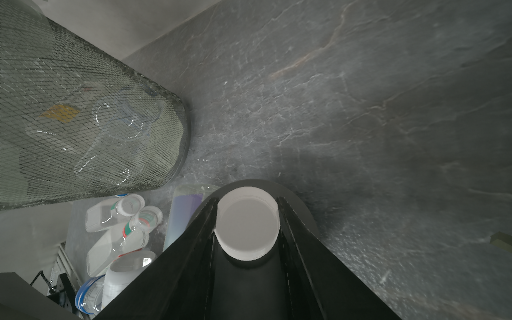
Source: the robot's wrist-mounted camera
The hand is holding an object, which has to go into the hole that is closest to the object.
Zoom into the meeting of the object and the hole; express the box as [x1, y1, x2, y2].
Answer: [200, 180, 320, 300]
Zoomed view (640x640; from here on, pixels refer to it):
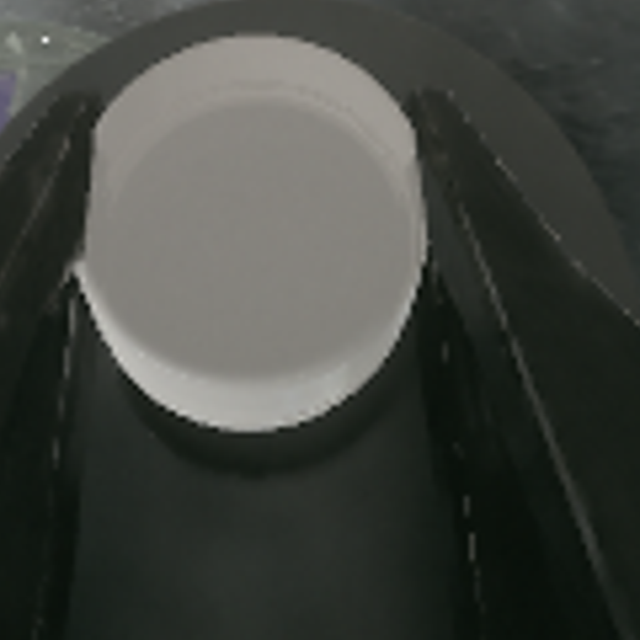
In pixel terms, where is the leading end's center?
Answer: [255, 239]
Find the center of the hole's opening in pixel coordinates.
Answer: [262, 285]
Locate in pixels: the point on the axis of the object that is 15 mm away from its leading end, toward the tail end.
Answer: [251, 187]
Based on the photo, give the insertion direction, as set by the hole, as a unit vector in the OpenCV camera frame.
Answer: [0.07, 0.69, 0.72]
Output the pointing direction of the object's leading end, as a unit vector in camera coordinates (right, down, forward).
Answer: [-0.01, 0.69, 0.73]
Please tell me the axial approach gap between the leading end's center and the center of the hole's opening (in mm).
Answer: 17.5 mm
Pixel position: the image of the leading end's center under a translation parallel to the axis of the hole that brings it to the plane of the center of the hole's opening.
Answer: [268, 287]
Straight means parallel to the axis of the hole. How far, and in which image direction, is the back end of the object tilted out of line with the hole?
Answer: 4° to the right
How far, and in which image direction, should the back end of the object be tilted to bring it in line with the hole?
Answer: 4° to the left
